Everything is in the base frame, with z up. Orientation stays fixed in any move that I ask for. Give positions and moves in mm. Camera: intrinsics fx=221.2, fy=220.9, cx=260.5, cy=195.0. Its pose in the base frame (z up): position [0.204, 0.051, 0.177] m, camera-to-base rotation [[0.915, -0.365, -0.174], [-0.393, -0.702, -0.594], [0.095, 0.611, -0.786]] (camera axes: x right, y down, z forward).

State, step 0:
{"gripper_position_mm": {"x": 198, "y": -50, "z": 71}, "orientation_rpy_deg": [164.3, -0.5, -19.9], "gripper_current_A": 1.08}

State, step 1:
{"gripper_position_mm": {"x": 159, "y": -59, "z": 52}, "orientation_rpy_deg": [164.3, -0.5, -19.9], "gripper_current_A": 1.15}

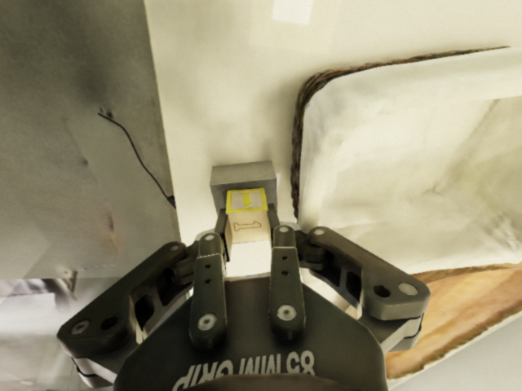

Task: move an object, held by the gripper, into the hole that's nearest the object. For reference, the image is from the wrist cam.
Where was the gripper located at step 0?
{"x": 198, "y": -50, "z": 71}

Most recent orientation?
[164.3, -0.5, -19.9]

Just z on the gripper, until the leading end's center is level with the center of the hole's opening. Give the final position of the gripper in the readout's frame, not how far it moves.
{"x": 159, "y": -59, "z": 49}
